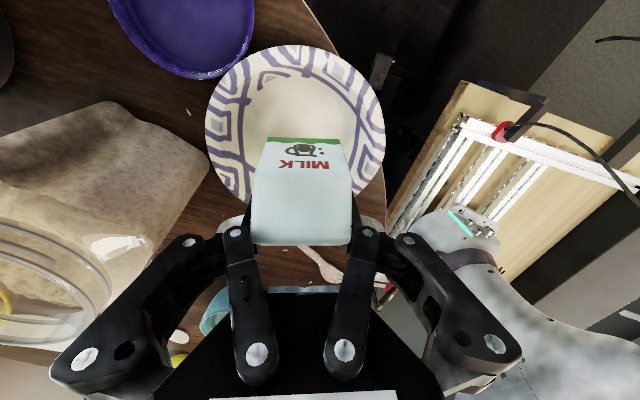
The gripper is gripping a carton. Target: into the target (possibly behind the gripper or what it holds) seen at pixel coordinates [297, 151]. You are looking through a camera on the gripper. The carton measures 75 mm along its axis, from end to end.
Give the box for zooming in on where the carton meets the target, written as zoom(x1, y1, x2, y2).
zoom(130, 10, 460, 340)
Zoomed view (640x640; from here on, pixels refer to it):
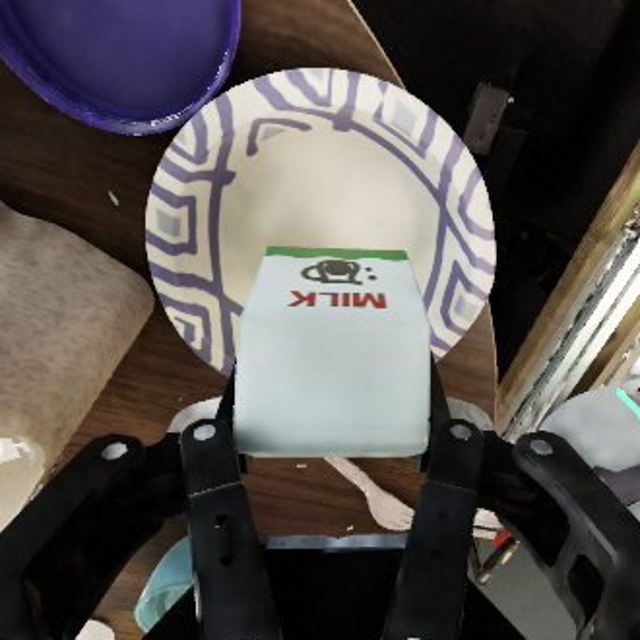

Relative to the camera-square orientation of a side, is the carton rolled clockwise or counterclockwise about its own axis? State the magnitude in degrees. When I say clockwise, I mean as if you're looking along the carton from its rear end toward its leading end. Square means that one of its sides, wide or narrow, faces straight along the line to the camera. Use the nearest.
1 degree clockwise
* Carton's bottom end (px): (336, 308)
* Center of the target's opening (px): (325, 273)
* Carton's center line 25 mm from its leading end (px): (336, 342)
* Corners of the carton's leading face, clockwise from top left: (266, 243), (406, 249), (393, 361), (274, 359)
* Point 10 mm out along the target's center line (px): (324, 283)
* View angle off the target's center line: 24 degrees
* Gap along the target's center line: 2.97 cm
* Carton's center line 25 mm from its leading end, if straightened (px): (336, 341)
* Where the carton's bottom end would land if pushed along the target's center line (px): (336, 276)
